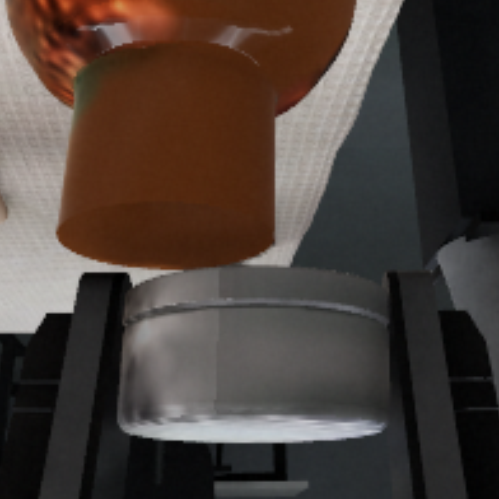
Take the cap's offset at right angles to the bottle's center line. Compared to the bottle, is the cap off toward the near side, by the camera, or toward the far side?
Toward the far side, 2.4 mm.

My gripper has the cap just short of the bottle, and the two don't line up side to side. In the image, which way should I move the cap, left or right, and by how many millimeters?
Left, 14.3 mm

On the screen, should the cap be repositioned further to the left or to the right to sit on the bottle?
It should be repositioned further to the left.
